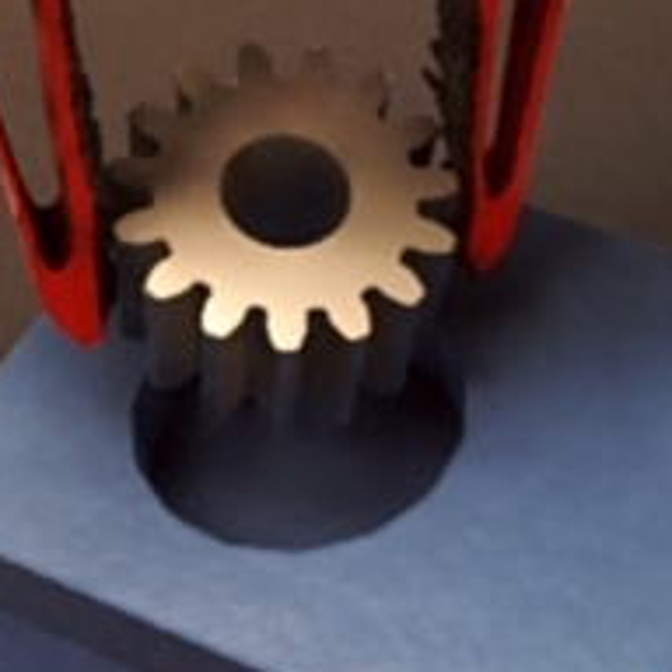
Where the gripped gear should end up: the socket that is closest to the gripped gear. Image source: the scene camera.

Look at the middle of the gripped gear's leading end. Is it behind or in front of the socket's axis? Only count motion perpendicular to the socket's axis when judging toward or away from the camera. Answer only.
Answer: behind
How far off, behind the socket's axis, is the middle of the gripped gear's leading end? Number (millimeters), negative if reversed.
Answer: 14
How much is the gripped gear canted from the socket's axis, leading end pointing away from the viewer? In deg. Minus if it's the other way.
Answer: 15
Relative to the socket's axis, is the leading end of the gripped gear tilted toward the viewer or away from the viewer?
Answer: away
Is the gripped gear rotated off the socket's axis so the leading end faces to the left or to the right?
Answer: left
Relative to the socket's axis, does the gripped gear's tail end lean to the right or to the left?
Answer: right
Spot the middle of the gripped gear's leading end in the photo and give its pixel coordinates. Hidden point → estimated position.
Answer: [275, 291]
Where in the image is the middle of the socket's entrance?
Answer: [297, 408]
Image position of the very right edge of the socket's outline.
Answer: [463, 374]
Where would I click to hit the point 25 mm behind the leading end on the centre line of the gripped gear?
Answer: [285, 192]
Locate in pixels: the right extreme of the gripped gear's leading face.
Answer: [430, 271]
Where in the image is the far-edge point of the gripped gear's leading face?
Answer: [252, 153]
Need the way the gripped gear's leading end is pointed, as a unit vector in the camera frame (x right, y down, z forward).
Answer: [-0.12, 0.35, 0.93]
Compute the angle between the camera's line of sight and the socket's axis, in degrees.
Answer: 38°
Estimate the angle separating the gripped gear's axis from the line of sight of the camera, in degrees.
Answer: 28°
